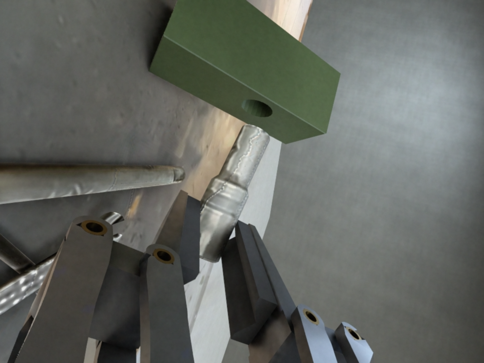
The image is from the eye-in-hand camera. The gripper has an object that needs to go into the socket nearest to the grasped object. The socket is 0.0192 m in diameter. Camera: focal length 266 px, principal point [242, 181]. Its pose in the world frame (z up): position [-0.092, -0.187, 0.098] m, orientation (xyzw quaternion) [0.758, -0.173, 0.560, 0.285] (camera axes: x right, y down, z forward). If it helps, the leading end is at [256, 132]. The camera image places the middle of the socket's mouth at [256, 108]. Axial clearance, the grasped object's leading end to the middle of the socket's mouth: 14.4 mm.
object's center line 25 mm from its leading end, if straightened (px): [244, 172]
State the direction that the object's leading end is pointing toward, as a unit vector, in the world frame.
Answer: [0.78, 0.60, 0.15]
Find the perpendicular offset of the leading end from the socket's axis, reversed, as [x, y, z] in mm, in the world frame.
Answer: [-0.6, 0.7, -3.7]
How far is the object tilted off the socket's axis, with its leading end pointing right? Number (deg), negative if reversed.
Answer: 8.4
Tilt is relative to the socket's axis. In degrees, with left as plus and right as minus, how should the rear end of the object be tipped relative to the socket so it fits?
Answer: -8.4°
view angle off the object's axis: 68.8°
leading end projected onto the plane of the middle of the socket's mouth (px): [262, 110]
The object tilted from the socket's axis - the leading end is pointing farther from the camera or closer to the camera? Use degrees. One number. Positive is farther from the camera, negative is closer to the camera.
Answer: -1.1
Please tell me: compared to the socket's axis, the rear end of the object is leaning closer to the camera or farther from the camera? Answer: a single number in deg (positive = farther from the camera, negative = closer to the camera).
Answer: 1.1
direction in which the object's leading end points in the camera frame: [0.42, -0.89, 0.18]
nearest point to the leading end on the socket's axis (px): [250, 130]
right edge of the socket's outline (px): [272, 113]
